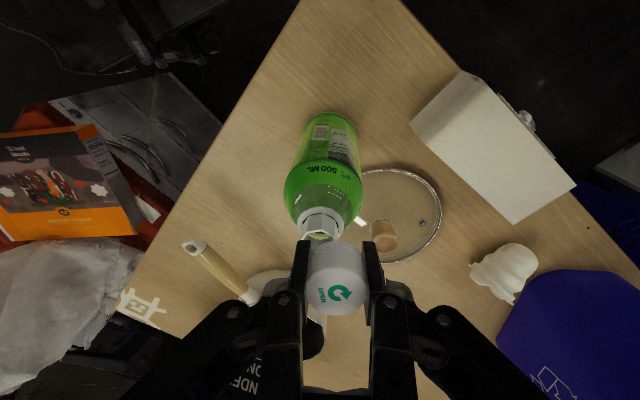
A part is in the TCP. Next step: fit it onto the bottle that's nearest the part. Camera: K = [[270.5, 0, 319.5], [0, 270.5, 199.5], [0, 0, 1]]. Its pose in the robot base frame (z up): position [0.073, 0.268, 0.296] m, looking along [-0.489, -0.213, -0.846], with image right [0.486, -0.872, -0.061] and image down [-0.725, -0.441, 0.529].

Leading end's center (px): (336, 264)
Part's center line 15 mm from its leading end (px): (336, 284)
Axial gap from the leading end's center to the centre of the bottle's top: 27 mm
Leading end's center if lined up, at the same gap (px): (315, 277)
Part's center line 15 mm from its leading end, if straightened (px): (335, 287)
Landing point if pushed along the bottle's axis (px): (336, 231)
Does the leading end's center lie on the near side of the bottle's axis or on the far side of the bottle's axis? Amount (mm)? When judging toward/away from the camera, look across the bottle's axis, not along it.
11 mm to the near side
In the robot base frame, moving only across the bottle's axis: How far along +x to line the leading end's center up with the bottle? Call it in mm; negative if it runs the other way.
-15
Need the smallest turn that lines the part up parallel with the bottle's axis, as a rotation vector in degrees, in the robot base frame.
[3, -6, 0]
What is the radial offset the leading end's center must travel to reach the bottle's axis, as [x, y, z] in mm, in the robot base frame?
[-14.7, 4.3, 0.0]
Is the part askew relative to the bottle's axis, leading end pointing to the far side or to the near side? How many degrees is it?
6° to the far side
